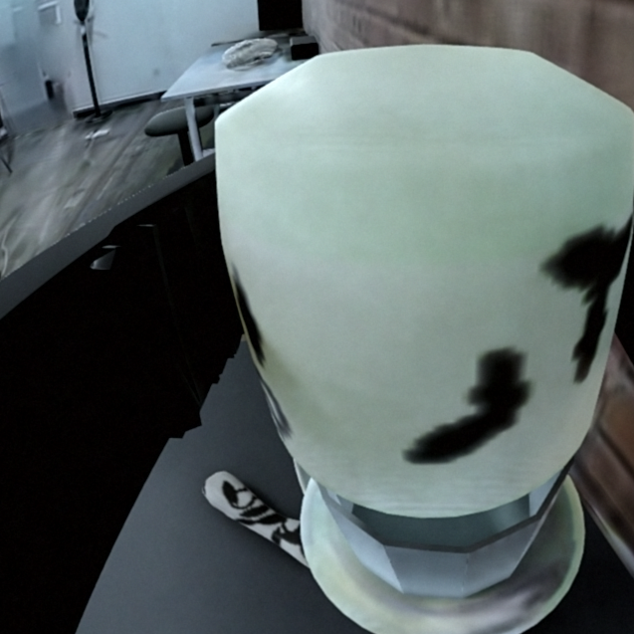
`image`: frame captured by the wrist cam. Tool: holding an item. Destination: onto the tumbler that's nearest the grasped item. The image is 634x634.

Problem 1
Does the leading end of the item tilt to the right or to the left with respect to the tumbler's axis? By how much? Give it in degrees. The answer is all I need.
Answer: 1° right
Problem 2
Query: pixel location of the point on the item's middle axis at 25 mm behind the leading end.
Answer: [428, 269]
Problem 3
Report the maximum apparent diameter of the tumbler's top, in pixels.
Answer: 267
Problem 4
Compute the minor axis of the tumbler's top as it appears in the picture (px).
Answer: 219
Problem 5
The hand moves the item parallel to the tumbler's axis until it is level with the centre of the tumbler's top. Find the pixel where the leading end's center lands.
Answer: [433, 408]
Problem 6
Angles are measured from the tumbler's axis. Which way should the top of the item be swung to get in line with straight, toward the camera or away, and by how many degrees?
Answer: Toward the camera, 6°
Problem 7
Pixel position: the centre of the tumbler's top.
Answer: [439, 427]
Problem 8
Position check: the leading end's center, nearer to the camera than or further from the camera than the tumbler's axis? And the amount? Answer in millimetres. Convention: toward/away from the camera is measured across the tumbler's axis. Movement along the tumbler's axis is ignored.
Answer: 5.1 mm further
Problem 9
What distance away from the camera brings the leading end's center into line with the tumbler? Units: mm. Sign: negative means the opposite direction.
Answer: -5.1
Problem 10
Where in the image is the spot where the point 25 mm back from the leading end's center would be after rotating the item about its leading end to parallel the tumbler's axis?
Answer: [430, 278]
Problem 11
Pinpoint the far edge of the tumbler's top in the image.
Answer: [437, 333]
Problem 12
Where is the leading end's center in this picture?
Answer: [432, 373]
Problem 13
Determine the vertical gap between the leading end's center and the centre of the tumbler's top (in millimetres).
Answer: 12.6
